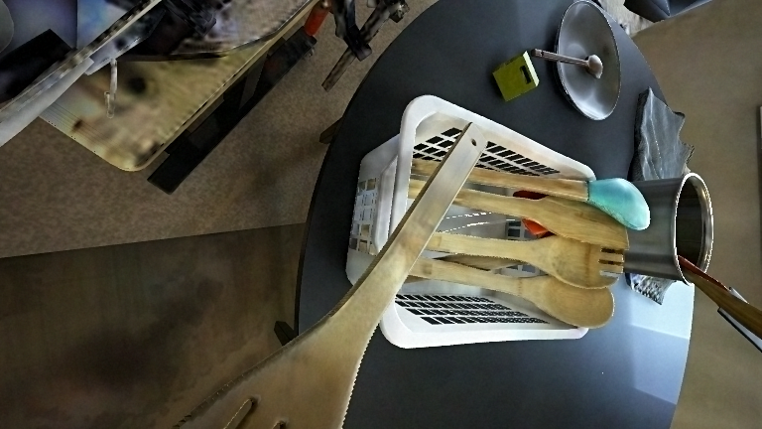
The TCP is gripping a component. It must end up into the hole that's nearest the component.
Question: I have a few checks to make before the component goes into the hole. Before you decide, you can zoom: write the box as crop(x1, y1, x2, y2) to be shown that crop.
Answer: crop(390, 40, 570, 220)
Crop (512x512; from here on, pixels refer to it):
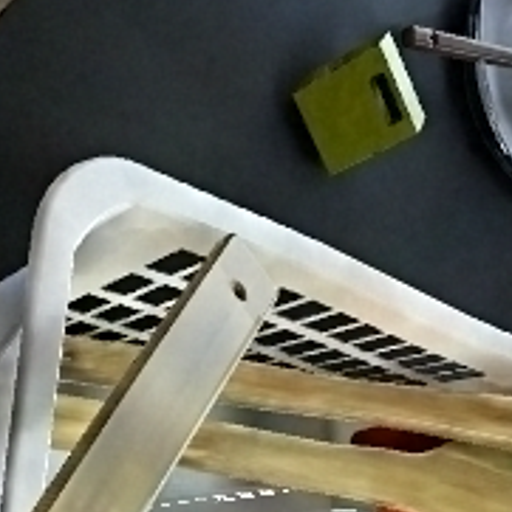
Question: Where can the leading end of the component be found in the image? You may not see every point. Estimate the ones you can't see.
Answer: [250, 266]
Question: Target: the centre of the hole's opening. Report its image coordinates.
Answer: [386, 99]
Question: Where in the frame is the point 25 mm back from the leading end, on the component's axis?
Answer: [223, 305]
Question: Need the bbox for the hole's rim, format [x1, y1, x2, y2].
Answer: [367, 70, 404, 127]
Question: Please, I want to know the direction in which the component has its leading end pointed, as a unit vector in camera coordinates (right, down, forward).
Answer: [0.50, -0.59, 0.63]
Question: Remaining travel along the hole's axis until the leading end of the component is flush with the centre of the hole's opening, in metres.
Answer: Unclear from nearly end-on: about 0.1900 to 0.2390 m. A side view would help.
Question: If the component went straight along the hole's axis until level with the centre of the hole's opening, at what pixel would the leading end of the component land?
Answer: [363, 91]
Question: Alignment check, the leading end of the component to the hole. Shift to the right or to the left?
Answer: right
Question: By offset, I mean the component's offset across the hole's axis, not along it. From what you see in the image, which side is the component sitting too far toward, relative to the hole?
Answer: The left
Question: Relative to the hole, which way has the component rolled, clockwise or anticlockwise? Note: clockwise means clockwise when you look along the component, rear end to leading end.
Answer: anticlockwise
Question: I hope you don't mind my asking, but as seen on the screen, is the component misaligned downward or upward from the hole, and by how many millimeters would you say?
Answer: Upward, 2.2 mm
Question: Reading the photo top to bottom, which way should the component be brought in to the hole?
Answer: Toward the bottom
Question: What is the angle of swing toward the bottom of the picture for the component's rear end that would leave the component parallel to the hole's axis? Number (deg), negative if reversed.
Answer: -4
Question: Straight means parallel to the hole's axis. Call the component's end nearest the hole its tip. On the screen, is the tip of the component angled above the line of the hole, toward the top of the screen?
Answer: Yes
